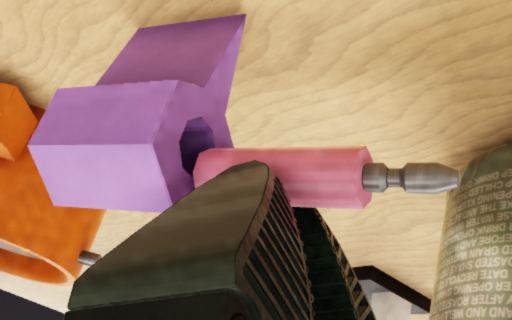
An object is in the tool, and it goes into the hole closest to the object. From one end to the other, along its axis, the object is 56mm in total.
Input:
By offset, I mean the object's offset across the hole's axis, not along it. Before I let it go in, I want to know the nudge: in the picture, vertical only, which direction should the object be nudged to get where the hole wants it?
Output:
Up
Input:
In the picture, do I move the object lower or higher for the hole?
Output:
Move it higher in the picture.
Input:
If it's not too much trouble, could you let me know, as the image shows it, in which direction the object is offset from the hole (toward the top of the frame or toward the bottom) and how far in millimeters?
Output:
Toward the bottom of the frame, 6 mm
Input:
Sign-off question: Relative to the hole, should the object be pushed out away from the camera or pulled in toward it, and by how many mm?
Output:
In toward the camera, 1 mm
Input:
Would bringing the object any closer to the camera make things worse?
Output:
No
